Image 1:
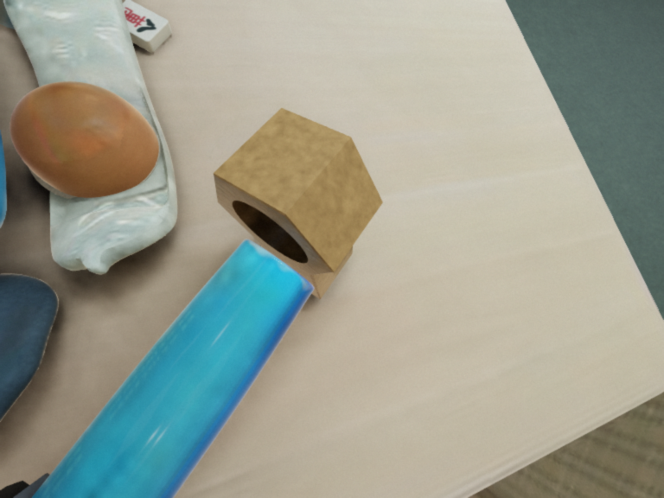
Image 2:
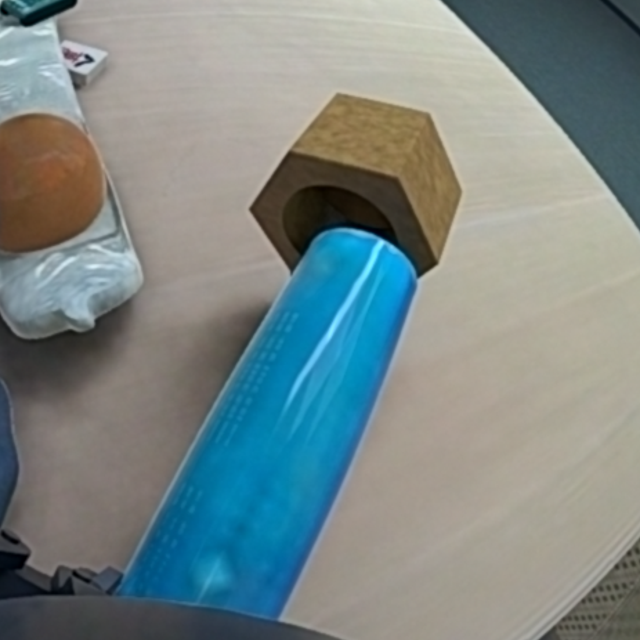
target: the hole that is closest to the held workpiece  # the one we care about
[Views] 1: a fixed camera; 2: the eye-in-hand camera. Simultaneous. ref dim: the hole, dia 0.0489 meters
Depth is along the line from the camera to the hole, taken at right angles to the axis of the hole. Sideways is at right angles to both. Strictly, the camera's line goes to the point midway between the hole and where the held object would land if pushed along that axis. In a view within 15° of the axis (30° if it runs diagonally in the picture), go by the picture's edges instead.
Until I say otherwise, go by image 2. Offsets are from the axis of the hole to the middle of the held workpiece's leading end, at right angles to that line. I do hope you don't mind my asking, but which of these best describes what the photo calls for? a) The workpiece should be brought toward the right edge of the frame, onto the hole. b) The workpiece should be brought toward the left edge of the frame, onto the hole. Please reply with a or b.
b
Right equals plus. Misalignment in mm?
14.3 mm
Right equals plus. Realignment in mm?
-14.3 mm
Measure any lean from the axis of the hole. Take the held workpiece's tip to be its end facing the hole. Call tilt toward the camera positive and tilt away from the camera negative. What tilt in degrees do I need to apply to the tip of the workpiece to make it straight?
-6°
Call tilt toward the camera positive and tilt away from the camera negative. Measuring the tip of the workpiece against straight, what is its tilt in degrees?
+6°
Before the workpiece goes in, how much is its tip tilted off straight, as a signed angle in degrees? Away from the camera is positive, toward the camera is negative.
-6°
